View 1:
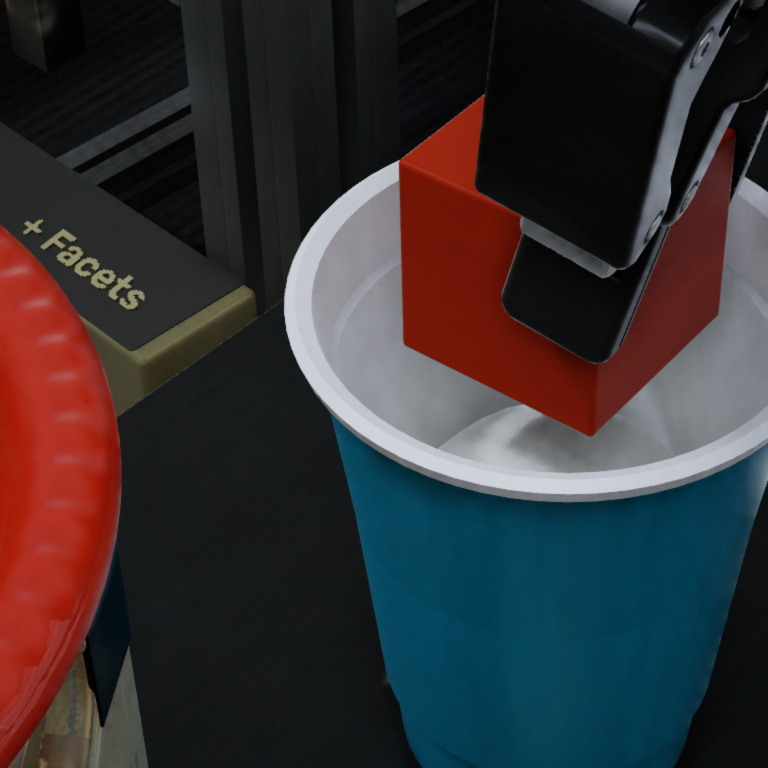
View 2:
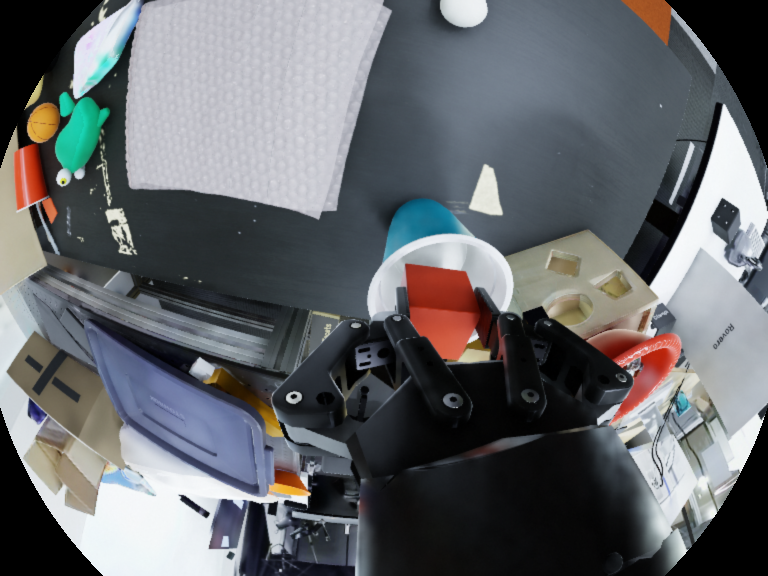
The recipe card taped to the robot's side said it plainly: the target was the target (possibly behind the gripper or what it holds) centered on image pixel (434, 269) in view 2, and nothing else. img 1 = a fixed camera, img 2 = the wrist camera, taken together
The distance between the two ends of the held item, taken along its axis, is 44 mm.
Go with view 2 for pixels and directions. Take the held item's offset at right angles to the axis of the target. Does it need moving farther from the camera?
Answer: No.

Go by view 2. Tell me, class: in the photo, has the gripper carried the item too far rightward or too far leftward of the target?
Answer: It has carried it too far leftward.

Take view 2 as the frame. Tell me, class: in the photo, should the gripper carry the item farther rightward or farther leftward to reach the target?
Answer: It should carry it farther rightward.

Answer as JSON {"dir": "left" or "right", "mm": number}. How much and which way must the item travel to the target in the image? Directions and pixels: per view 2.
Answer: {"dir": "right", "mm": 8.1}
